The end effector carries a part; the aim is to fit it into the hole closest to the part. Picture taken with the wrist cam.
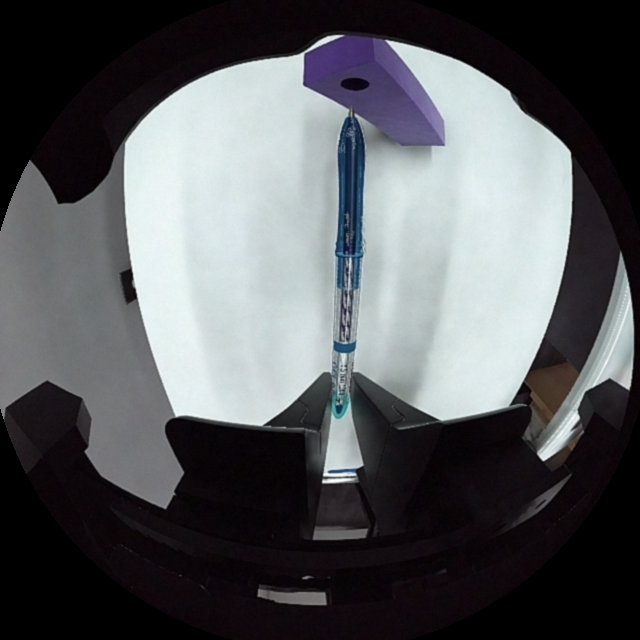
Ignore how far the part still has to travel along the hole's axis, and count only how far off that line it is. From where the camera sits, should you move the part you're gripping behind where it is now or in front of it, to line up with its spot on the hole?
Behind
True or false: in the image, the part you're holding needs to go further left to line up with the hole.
False
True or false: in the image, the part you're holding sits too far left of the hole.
True
